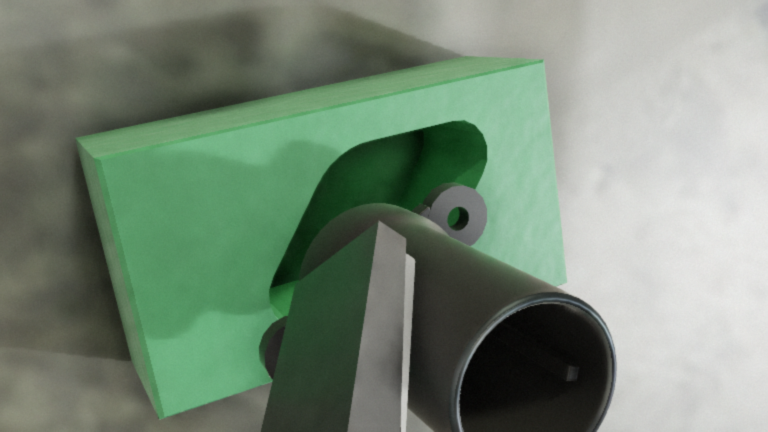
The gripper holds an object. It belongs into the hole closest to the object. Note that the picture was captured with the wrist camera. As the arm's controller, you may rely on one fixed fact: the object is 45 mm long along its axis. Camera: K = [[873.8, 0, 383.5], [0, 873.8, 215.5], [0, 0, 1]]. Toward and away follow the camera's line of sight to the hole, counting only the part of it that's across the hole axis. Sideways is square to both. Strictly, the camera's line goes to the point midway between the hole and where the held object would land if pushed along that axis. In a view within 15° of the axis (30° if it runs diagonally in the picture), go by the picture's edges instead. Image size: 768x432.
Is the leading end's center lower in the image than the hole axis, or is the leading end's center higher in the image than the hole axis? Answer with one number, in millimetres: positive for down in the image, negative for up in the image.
8.8

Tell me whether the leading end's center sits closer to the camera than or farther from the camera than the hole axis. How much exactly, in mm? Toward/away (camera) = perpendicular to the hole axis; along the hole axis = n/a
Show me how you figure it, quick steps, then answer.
Leading end at (372, 279), hole at (382, 222)
Gap along the axis ≈ 13.0 mm
Pushed straight in, it lands at (341, 260)
Its miss has a component of 19.1 px closer to the camera
Scale that way ≈ 5.37 px/mm
Offset = 19.1 / 5.37 = 3.6 mm
Answer: 3.6 mm closer

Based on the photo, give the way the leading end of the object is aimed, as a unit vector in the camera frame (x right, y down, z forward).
[-0.41, -0.20, 0.89]

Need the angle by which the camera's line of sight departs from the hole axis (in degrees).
27

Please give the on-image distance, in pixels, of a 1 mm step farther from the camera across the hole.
5.3

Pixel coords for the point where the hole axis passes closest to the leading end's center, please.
(417, 238)

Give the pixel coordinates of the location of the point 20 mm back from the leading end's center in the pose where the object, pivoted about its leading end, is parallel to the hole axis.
(433, 317)
